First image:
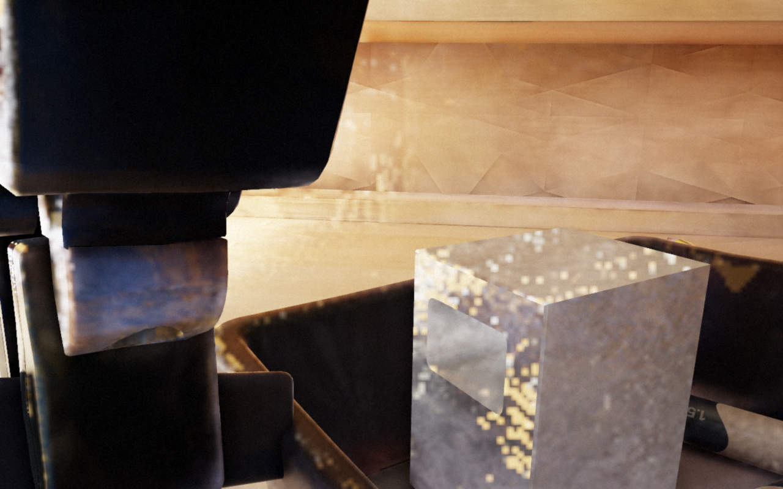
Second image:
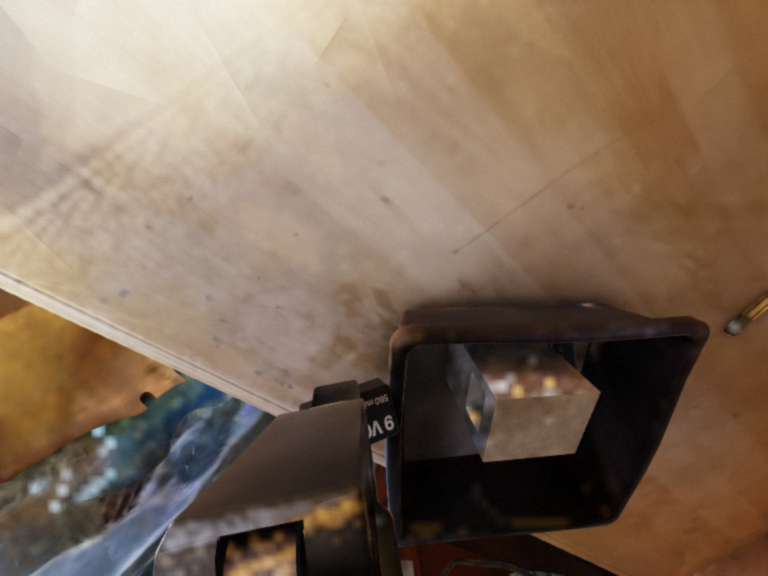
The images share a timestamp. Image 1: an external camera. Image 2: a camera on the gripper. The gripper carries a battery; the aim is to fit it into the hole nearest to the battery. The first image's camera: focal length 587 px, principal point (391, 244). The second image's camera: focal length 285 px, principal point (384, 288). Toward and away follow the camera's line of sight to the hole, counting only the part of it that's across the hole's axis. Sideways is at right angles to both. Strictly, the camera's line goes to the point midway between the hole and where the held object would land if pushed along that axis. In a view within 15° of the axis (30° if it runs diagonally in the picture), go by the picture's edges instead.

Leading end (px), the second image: (389, 403)
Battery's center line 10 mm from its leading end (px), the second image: (372, 410)
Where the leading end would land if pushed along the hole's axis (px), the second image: (472, 397)
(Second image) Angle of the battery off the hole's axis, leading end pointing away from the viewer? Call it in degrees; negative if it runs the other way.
7
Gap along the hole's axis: 46 mm
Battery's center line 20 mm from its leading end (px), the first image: (146, 430)
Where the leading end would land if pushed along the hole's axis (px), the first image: (461, 363)
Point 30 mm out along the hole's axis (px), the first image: (340, 386)
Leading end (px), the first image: (260, 421)
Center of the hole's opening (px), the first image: (462, 352)
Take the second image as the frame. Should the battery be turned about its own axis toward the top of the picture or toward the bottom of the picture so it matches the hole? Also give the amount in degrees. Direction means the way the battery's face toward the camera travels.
24° down
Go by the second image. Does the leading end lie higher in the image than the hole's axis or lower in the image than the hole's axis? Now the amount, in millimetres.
2 mm higher
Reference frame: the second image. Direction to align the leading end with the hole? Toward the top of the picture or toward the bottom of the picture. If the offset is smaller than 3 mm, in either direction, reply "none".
none
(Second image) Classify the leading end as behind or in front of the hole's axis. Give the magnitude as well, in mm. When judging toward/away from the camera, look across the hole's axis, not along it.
2 mm behind
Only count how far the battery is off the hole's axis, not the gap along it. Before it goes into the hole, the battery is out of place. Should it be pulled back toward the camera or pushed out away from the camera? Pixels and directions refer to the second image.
Pulled back
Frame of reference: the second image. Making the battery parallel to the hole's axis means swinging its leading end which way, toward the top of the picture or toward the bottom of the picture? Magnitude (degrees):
15° down
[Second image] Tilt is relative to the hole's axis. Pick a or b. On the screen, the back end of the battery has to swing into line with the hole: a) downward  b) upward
b
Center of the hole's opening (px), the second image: (474, 401)
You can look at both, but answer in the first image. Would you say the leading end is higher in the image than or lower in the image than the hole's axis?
Lower
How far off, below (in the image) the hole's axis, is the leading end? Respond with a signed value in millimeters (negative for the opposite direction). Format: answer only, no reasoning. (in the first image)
2
